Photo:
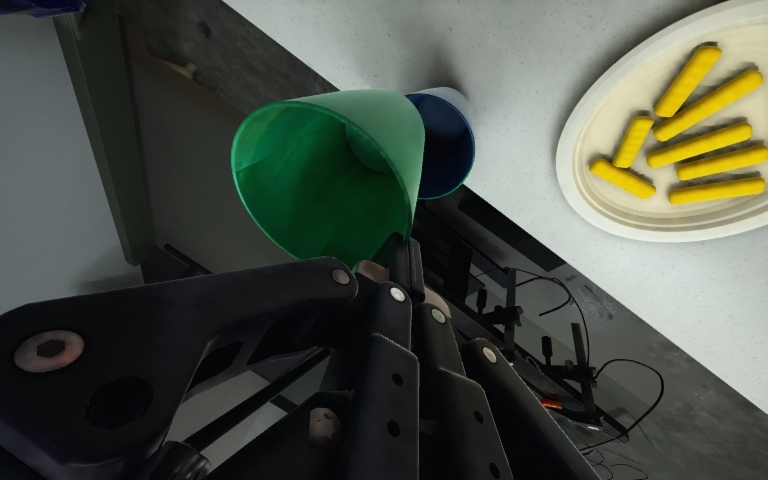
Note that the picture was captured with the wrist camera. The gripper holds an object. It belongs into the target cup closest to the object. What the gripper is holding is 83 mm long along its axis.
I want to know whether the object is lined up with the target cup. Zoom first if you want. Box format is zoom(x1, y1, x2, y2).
zoom(260, 0, 530, 270)
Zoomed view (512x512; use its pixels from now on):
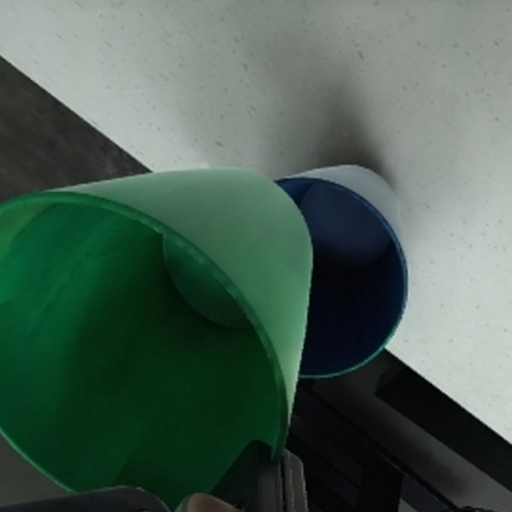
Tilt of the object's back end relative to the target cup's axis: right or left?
right
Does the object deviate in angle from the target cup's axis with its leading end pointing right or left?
left
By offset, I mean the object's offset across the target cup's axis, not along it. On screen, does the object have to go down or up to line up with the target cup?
Down
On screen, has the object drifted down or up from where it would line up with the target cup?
Up
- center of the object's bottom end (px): [234, 254]
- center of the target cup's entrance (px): [301, 289]
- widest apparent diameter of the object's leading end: 168 px
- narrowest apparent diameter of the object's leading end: 147 px
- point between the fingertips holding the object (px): [250, 478]
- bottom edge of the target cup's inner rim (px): [294, 373]
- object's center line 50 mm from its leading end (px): [170, 323]
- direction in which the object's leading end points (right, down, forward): [0.32, -0.61, 0.72]
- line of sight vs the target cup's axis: 27°
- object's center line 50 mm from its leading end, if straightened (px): [166, 322]
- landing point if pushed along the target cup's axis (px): [266, 222]
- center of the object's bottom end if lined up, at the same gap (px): [275, 328]
